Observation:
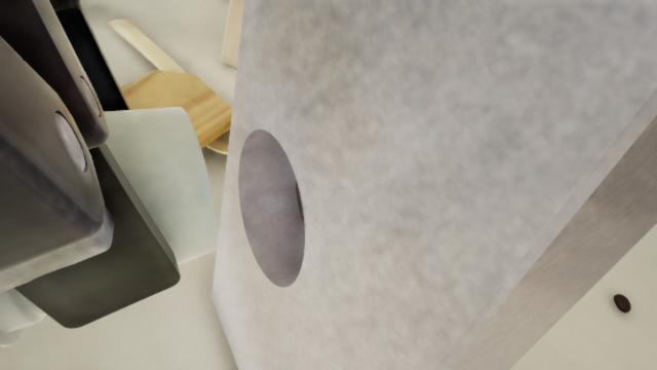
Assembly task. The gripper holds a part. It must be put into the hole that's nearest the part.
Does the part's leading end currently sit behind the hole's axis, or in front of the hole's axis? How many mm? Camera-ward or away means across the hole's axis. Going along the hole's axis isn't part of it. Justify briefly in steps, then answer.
Leading end at x=196, y=180, hole at x=266, y=208
Gap along the axis ≈ 15.2 mm
Pushed straight in, it lands at x=252, y=172
Its miss has a component of 8.1 px away from the viewer
Scale that way ≈ 1.37 px/mm
Offset = 8.1 / 1.37 = 5.9 mm
So: Behind, 5.9 mm

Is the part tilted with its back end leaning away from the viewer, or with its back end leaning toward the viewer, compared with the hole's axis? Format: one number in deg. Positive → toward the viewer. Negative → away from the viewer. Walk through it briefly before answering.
If it were straight, the part would be seen about 77° from end-on
It's seen about 82° from end-on
Its back end leans 82 - 77 = 5° away from the viewer, so its leading end points toward the viewer
So: -5

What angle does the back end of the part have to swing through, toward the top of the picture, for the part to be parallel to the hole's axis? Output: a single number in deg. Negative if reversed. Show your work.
Leading end at x=196, y=180
10 mm back along its center line: x=155, y=189
If it were straight, that would be at x=155, y=185
The difference has a component of 3.3 px toward the bottom of the picture
At about 4.1 px/mm, that's 3.3 / 4.1 = 0.8 mm
Its back end leans asin(0.8 / 10) = 5° that way, so its leading end points toward the top of the picture
So: 5

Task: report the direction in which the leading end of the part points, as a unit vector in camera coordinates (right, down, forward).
[0.88, -0.23, 0.43]

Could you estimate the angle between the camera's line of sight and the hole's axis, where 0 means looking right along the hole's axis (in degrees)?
68°

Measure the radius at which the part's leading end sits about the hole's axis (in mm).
11.7 mm
